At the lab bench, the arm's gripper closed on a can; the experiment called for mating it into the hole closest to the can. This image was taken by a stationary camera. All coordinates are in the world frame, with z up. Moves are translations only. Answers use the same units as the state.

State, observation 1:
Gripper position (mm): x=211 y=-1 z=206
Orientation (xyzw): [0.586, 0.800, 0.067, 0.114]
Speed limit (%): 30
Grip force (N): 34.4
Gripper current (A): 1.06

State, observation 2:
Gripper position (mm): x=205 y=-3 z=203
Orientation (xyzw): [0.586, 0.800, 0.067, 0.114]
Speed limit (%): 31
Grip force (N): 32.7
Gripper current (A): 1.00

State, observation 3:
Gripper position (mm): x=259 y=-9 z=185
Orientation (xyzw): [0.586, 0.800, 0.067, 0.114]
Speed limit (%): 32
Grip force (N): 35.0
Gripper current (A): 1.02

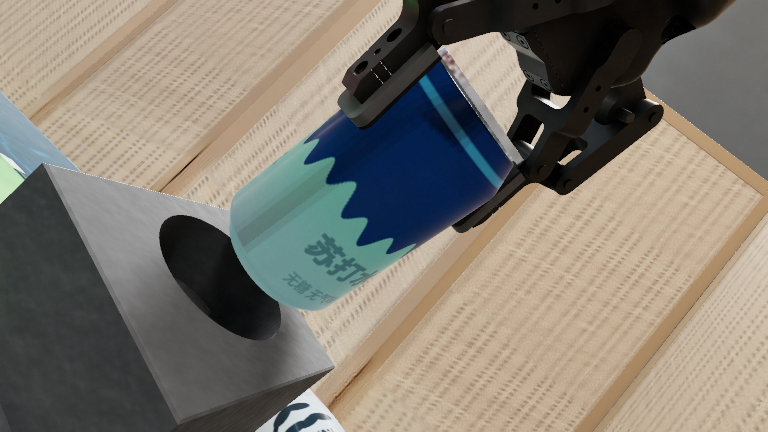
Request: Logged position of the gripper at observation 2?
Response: x=205 y=-3 z=203
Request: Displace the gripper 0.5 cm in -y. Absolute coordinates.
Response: x=259 y=-14 z=185
